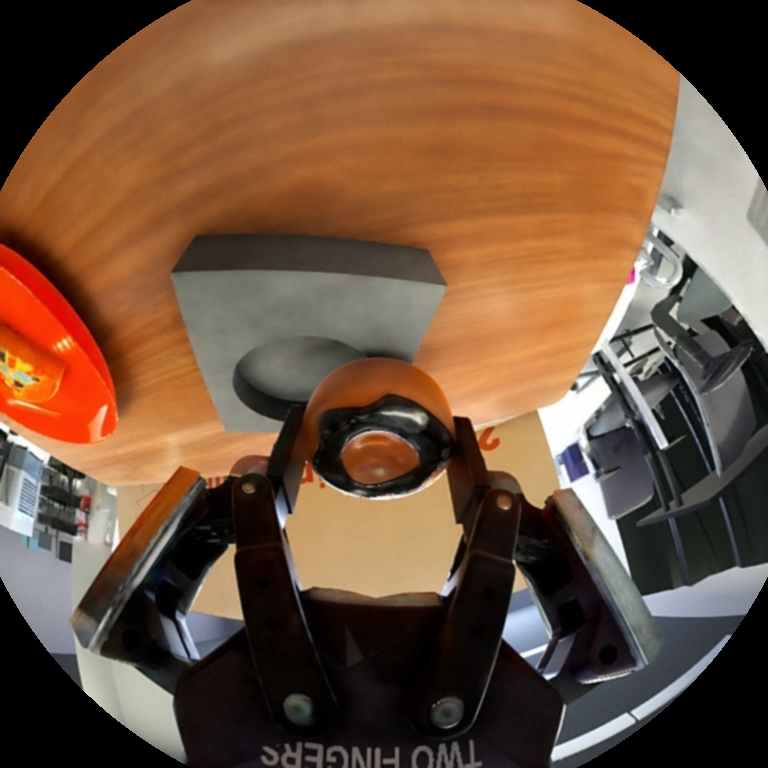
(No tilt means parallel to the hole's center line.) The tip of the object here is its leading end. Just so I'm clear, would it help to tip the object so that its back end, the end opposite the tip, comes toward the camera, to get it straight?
No

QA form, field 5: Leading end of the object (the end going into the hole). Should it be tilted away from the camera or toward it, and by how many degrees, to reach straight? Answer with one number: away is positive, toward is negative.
-23°

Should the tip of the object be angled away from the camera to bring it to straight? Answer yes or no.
no

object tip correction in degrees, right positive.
-11

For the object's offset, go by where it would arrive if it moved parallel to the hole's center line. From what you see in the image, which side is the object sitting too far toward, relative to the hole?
The right

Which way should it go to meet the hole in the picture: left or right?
Left

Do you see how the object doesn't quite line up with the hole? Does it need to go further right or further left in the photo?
It needs to go further left.

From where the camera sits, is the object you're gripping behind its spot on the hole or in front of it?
Behind

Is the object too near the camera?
No

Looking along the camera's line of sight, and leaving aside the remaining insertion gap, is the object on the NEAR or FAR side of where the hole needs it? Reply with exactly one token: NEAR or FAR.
FAR
